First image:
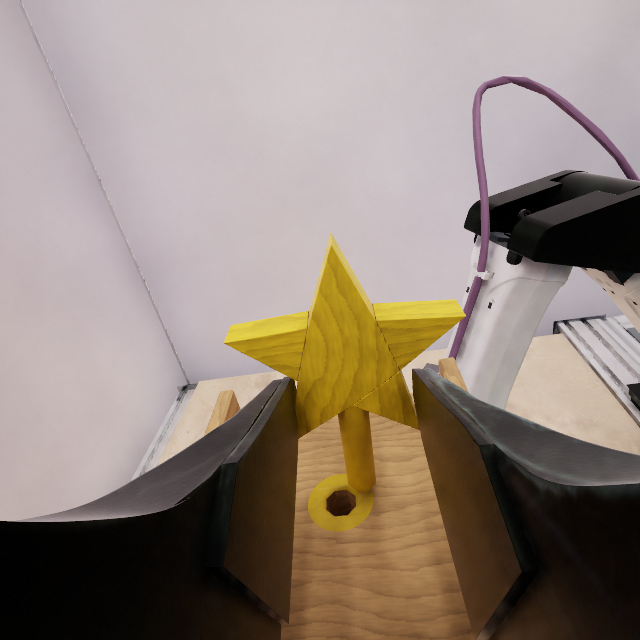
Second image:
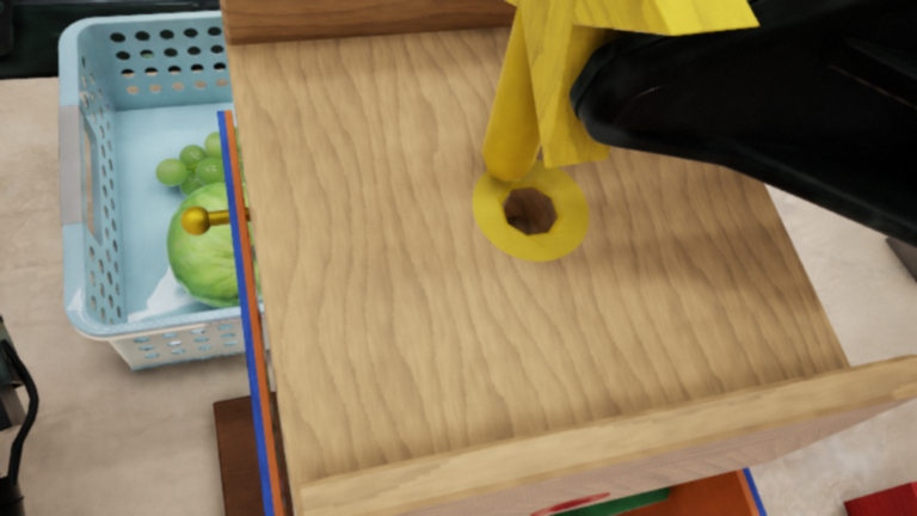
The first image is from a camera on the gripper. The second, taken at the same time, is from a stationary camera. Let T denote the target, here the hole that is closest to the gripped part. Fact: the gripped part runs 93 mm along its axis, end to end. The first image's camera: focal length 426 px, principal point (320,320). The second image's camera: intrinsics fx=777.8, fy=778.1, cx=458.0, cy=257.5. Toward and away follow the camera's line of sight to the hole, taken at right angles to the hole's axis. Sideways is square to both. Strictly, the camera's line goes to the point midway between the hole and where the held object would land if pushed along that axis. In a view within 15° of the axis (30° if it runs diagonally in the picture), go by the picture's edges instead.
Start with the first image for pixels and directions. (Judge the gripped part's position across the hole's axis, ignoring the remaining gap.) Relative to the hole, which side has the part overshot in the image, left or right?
Right

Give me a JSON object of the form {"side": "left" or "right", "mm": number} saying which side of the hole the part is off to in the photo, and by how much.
{"side": "right", "mm": 9.2}

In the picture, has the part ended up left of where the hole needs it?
No

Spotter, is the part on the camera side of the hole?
No

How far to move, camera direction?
2.2 mm toward the camera.

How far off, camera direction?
2.2 mm too far from the camera.

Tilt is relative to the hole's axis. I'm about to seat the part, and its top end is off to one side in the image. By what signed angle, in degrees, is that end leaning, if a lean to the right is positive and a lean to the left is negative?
4°

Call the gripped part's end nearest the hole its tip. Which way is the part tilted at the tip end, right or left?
Left

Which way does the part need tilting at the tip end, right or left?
Right
